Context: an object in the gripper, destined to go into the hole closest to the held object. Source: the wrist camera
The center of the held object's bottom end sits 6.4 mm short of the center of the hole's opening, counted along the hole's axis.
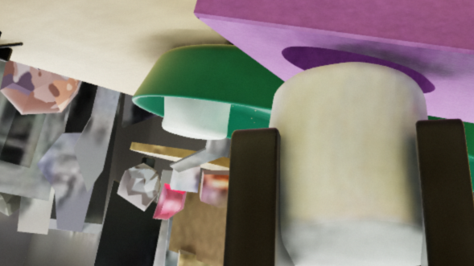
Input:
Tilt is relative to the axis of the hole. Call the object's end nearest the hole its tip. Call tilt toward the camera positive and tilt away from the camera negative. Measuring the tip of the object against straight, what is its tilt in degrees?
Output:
-19°
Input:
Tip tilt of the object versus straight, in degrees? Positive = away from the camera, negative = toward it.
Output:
+19°
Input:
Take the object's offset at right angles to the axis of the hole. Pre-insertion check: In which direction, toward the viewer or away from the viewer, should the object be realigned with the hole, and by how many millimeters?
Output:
Away from the viewer, 9.0 mm
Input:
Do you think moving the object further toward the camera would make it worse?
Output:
Yes
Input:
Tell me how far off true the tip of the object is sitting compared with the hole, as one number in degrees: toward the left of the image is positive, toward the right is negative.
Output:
12°
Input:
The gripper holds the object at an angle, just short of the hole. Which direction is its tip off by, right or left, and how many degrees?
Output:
Left, 12 degrees
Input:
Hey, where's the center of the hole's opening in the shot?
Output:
[356, 71]
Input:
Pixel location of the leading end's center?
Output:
[350, 95]
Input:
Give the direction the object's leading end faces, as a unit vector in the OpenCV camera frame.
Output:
[0.00, -0.84, 0.55]
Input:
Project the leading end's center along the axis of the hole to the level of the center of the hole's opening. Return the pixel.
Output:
[357, 61]
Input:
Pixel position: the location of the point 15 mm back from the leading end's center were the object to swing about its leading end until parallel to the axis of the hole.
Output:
[333, 176]
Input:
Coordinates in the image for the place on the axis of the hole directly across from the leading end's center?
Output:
[350, 103]
